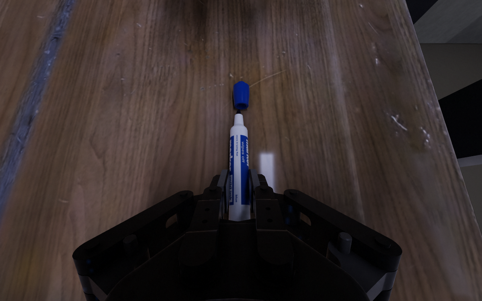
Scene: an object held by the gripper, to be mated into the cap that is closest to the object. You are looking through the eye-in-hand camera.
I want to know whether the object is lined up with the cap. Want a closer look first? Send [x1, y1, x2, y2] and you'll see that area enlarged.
[200, 60, 300, 160]
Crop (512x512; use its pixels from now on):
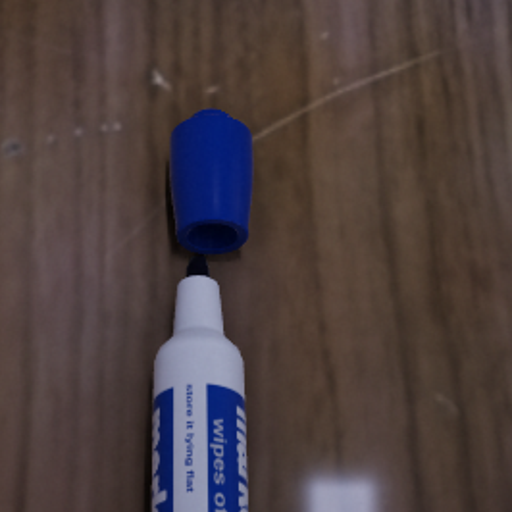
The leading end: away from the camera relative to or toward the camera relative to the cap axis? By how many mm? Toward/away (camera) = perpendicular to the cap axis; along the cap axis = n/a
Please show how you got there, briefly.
Leading end at (195, 254), cap at (212, 237)
Gap along the axis ≈ 2.1 mm
Pushed straight in, it lands at (195, 245)
Its miss has a component of 7.7 px away from the camera
Scale that way ≈ 2.38 px/mm
Offset = 7.7 / 2.38 = 3.2 mm
Answer: 3.2 mm away
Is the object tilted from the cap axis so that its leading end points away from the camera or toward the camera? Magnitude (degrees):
7 deg away
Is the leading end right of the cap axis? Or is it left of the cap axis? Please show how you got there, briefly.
Leading end at (195, 254), cap at (212, 237)
Gap along the axis ≈ 2.1 mm
Pushed straight in, it lands at (195, 245)
Its miss has a component of 17.5 px left
Scale that way ≈ 4.7 px/mm
Offset = 17.5 / 4.7 = 3.7 mm
Answer: Left
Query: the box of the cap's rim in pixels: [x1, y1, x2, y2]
[187, 224, 237, 250]
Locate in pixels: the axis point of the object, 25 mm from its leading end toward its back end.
(195, 356)
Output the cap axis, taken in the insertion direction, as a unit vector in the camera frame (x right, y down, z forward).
[-0.01, -0.97, 0.26]
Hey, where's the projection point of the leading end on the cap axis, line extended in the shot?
(212, 246)
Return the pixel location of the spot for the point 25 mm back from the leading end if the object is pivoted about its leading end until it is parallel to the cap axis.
(196, 363)
